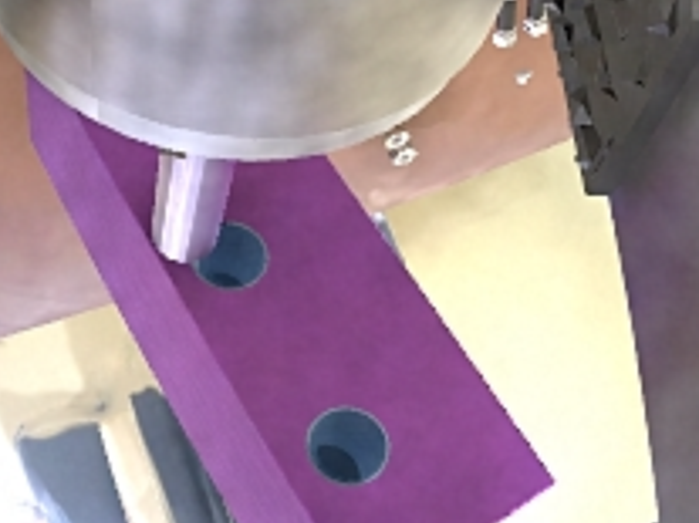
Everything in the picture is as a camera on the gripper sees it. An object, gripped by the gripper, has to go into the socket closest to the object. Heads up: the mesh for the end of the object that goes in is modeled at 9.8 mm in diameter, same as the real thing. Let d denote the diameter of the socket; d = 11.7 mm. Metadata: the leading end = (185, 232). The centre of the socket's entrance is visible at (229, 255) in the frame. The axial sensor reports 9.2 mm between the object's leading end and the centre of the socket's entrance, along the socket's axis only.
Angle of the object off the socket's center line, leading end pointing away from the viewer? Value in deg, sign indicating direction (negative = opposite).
+4
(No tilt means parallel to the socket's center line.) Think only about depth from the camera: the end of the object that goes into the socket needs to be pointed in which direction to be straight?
Toward the camera
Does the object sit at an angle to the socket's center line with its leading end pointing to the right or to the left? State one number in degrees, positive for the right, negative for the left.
-1
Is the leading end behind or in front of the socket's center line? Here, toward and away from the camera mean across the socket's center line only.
In front
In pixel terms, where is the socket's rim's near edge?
(223, 287)
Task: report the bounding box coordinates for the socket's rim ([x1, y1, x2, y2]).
[192, 224, 265, 287]
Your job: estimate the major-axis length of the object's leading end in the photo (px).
65
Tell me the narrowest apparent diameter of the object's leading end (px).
57
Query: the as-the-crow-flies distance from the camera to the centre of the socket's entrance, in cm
15.8 cm
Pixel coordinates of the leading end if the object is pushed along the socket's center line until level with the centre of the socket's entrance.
(180, 262)
